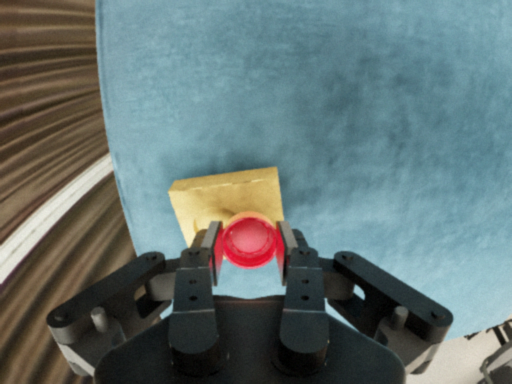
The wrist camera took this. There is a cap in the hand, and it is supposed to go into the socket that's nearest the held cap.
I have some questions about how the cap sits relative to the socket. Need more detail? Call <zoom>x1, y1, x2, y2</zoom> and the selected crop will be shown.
<zoom>140, 120, 370, 350</zoom>
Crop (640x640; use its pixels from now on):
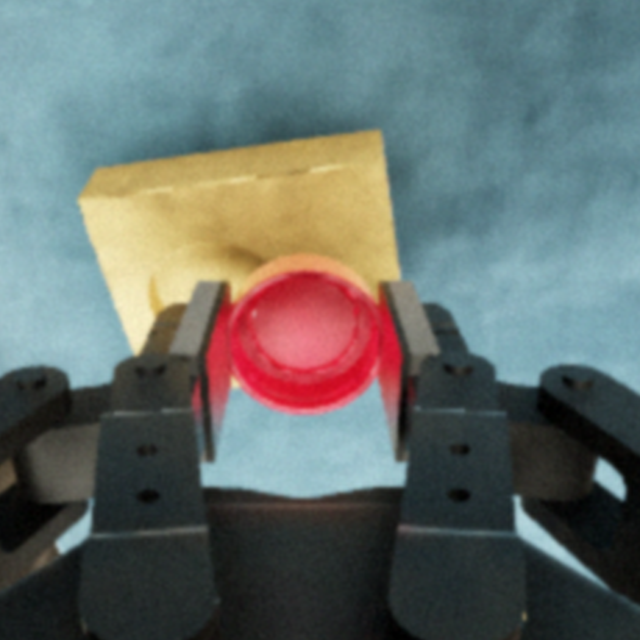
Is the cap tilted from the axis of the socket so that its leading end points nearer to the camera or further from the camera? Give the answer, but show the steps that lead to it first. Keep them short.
Leading end at x=304, y=321
10 mm back along its center line: x=305, y=342
If it were straight, that would be at x=301, y=351
The difference has a component of 9.0 px nearer to the camera
At about 3.7 px/mm, that's 9.0 / 3.7 = 2.4 mm
Its rear end leans asin(2.4 / 10) = 14° that way, so its leading end points further from the camera
Final answer: further
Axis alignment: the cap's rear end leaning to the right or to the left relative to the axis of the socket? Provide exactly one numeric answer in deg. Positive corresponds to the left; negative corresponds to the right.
-2
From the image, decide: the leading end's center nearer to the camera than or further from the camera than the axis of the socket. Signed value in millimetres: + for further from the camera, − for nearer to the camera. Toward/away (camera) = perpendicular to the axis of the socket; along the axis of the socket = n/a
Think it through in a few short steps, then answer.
Leading end at x=304, y=321, socket at x=218, y=302
Gap along the axis ≈ 19.1 mm
Pushed straight in, it lands at x=309, y=271
Its miss has a component of 47.5 px nearer to the camera
Scale that way ≈ 3.31 px/mm
Offset = 47.5 / 3.31 = 14.4 mm
Final answer: -14.4
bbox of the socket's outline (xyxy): [148, 242, 289, 356]
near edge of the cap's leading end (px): x=317, y=252
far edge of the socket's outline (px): x=211, y=355
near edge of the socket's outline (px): x=226, y=243
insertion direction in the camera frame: [0.04, -0.49, 0.87]
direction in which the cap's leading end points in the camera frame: [-0.04, -0.27, 0.96]
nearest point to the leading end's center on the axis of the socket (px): x=205, y=353
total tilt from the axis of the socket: 14°
